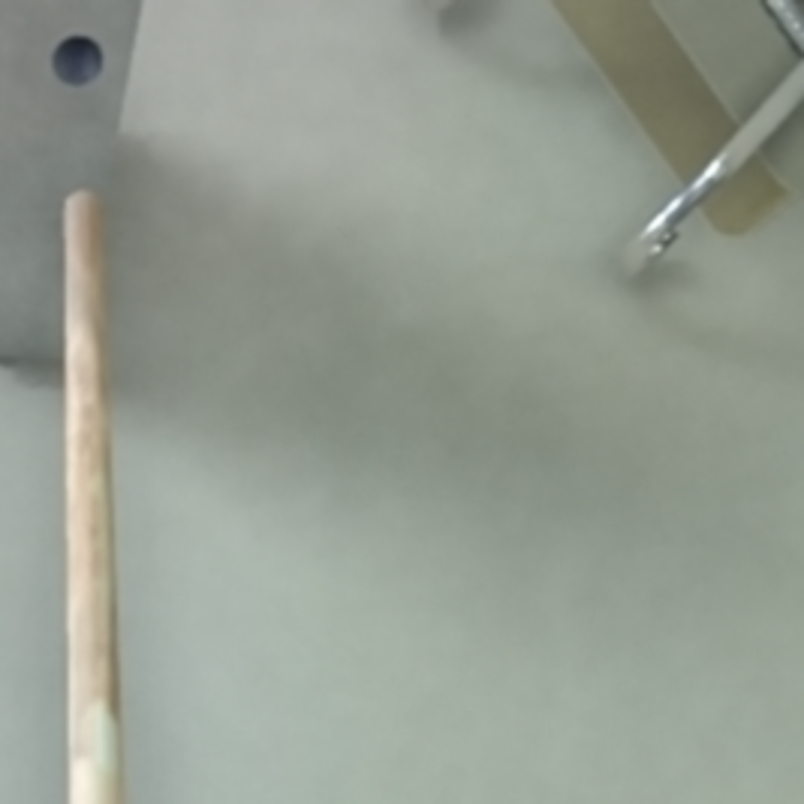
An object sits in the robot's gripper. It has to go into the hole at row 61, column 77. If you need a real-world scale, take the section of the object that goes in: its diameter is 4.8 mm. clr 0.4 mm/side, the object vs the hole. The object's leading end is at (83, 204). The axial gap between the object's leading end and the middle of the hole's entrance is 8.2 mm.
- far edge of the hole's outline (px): (79, 86)
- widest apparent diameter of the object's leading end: 36 px
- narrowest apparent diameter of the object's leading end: 29 px
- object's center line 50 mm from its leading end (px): (94, 630)
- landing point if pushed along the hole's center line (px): (77, 135)

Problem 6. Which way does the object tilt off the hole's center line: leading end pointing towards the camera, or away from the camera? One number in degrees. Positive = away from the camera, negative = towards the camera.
-1

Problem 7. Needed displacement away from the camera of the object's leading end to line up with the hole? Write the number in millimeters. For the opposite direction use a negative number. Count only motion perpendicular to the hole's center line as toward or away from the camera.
-8.9

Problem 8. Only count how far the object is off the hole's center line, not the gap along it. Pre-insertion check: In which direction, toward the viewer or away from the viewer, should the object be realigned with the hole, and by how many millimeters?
Toward the viewer, 8.9 mm
